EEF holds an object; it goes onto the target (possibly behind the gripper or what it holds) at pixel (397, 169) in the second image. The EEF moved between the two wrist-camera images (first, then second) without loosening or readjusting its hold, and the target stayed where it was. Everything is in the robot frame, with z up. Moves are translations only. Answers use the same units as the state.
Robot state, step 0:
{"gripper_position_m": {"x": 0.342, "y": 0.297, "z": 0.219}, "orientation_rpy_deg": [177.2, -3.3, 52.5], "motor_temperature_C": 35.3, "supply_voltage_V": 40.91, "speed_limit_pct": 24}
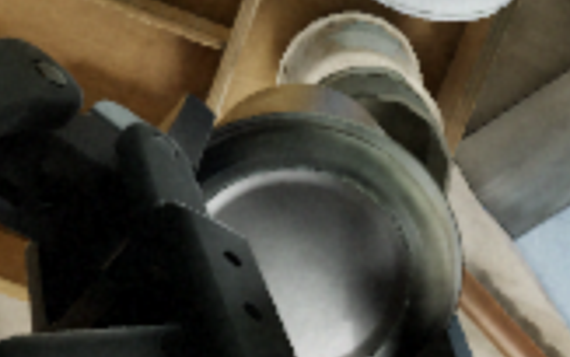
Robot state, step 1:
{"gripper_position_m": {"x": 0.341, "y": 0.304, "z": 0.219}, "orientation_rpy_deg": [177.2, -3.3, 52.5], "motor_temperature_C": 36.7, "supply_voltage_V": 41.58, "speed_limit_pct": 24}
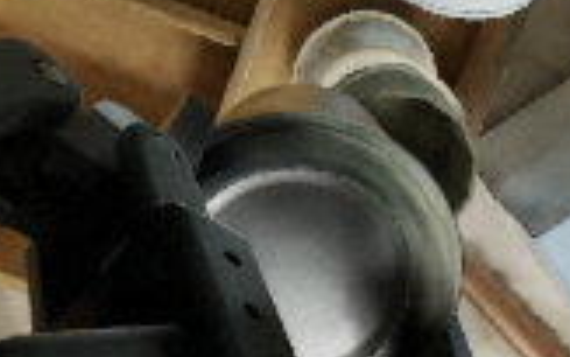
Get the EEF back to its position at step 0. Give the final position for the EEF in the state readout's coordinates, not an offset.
{"x": 0.342, "y": 0.297, "z": 0.219}
